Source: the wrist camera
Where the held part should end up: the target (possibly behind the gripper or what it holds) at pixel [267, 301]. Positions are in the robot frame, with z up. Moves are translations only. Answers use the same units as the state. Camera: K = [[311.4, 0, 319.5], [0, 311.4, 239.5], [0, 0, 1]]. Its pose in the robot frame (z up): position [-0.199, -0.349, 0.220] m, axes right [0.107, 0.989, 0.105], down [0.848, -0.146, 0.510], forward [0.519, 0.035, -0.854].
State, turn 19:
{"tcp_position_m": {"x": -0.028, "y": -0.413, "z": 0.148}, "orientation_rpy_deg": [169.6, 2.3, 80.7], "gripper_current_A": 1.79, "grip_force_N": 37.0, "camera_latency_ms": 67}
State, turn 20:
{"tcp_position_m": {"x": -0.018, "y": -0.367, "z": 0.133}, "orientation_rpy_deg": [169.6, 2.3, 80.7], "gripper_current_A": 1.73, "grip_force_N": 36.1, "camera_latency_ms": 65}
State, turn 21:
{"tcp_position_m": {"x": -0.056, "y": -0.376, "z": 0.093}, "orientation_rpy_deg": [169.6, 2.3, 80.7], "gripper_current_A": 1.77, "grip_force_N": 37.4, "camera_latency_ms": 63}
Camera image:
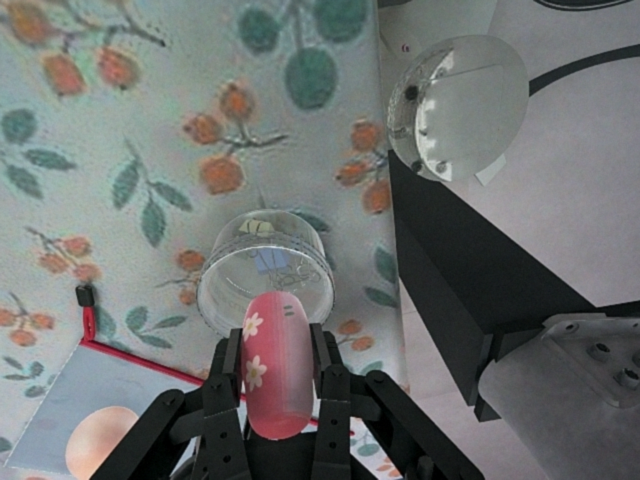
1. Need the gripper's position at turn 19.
{"x": -0.028, "y": -0.413, "z": 0.148}
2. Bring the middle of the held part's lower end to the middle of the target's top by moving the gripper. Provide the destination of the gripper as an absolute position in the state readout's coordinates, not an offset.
{"x": -0.051, "y": -0.382, "z": 0.080}
